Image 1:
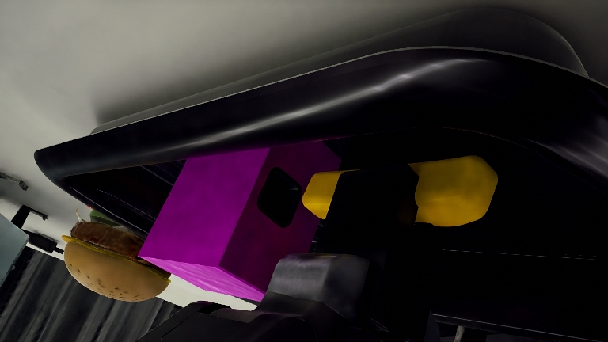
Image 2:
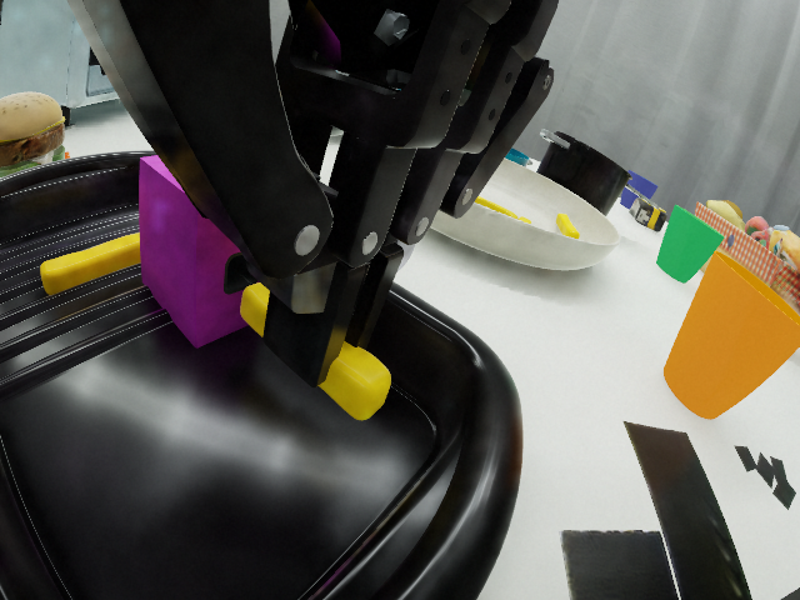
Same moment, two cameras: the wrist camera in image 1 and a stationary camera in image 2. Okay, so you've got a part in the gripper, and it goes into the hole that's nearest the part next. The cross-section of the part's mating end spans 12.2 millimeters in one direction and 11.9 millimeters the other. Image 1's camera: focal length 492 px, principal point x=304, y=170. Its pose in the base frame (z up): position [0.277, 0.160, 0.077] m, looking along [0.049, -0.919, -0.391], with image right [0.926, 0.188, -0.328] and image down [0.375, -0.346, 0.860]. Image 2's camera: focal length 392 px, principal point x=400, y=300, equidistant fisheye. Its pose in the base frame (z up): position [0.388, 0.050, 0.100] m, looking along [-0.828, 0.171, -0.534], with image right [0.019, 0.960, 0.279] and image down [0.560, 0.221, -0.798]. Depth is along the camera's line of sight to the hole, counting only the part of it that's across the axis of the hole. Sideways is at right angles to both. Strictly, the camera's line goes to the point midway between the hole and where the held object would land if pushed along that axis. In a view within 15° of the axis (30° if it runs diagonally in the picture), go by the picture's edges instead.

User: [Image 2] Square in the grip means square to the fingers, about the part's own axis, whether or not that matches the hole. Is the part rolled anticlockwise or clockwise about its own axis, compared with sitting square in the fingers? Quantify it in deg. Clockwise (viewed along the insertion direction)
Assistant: clockwise, 2°
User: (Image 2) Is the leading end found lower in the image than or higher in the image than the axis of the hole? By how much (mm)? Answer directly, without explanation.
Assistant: lower, 4.1 mm
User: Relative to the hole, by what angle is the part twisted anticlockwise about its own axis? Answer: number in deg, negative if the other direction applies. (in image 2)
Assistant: -2
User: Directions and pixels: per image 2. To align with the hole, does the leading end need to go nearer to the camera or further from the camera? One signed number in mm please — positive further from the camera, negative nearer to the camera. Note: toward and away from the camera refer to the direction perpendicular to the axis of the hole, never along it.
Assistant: 1.0
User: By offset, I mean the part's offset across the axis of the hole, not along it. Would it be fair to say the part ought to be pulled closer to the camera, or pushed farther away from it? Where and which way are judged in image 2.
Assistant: pushed
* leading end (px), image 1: x=313, y=196
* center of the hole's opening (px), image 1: x=280, y=197
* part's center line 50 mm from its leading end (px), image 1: x=473, y=190
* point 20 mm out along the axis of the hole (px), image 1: x=329, y=196
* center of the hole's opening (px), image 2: x=243, y=271
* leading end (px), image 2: x=250, y=294
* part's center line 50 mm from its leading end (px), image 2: x=371, y=392
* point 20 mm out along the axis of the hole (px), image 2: x=280, y=302
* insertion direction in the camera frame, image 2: [-0.78, -0.51, 0.35]
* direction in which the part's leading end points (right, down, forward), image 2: [-0.79, -0.51, 0.34]
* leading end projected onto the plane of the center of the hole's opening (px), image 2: x=233, y=279
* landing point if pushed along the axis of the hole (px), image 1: x=290, y=197
